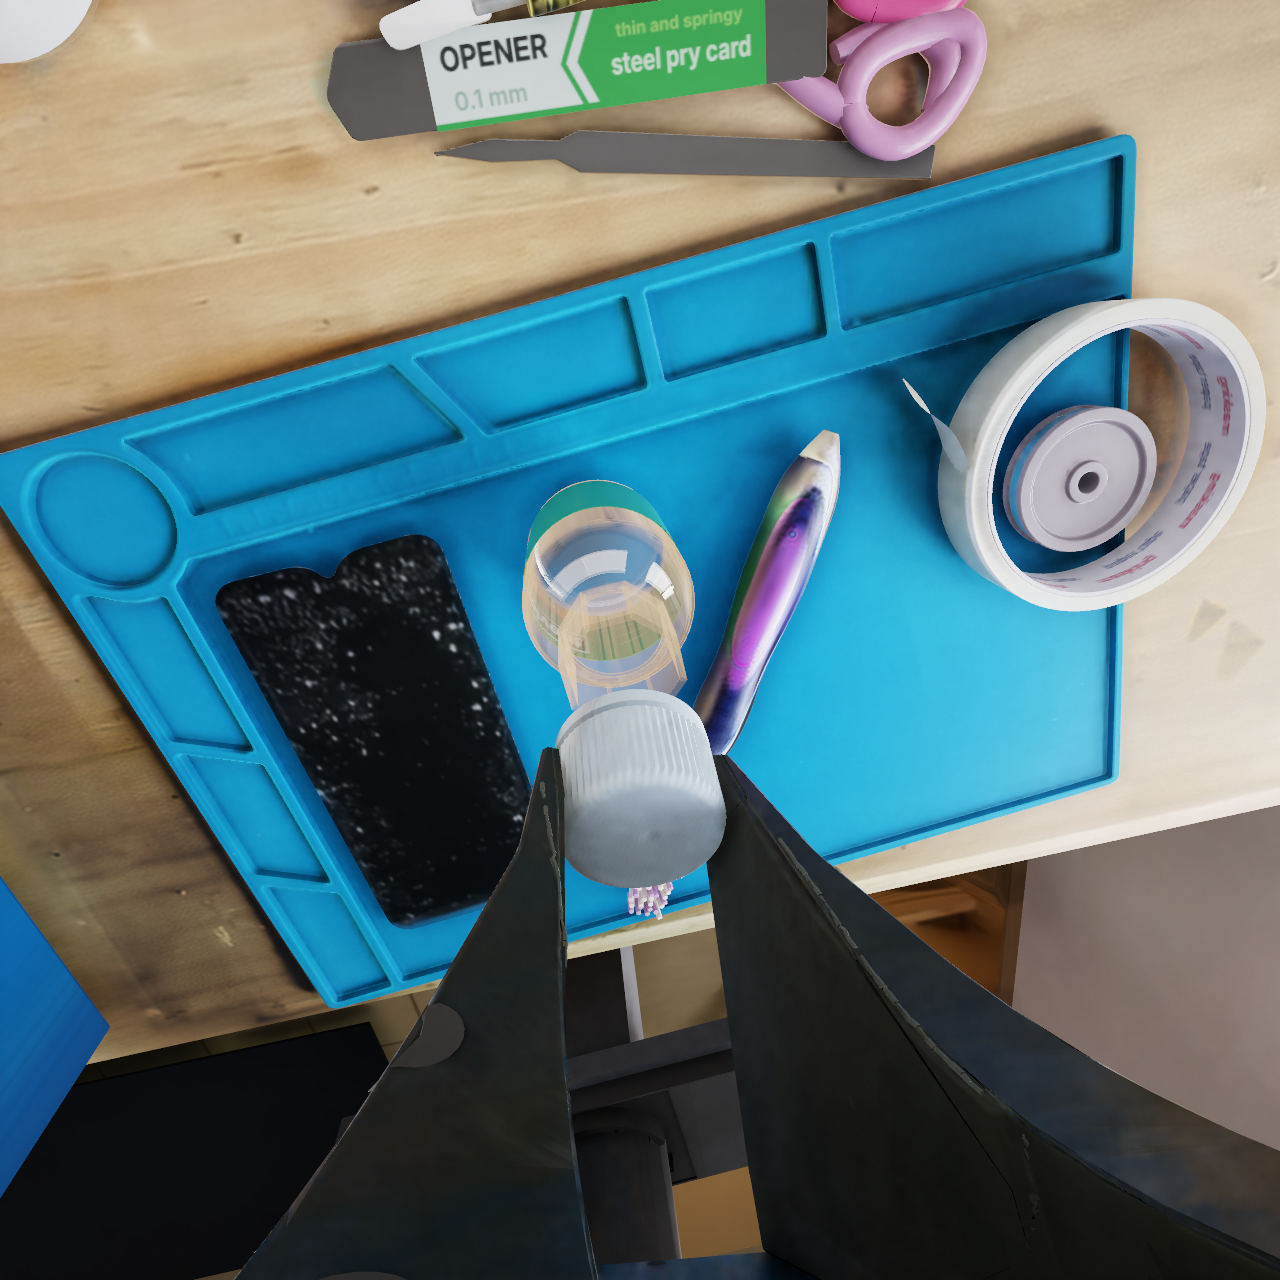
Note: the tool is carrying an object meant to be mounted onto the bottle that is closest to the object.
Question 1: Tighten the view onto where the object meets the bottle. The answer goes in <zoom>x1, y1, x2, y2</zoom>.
<zoom>410, 510, 770, 870</zoom>
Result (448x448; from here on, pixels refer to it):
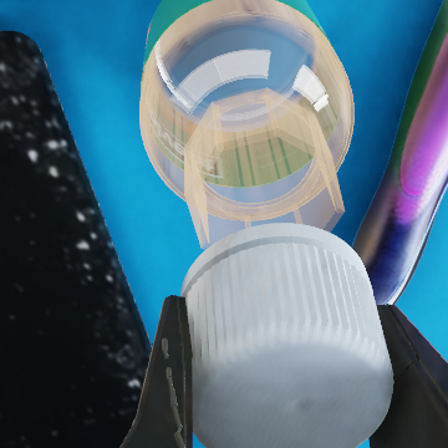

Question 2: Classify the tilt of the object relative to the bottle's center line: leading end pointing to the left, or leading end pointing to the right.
right

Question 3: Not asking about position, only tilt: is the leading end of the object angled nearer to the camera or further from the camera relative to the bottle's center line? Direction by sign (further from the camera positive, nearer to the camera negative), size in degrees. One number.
-11

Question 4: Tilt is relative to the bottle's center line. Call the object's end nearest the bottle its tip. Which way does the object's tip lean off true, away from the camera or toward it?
Toward

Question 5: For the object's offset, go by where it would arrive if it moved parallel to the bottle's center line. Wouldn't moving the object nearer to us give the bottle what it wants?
Yes
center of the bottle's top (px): [266, 203]
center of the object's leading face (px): [275, 297]
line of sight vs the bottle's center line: 27°
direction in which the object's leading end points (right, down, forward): [-0.11, -0.56, 0.82]
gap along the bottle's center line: 4 mm
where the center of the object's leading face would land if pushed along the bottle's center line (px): [272, 284]
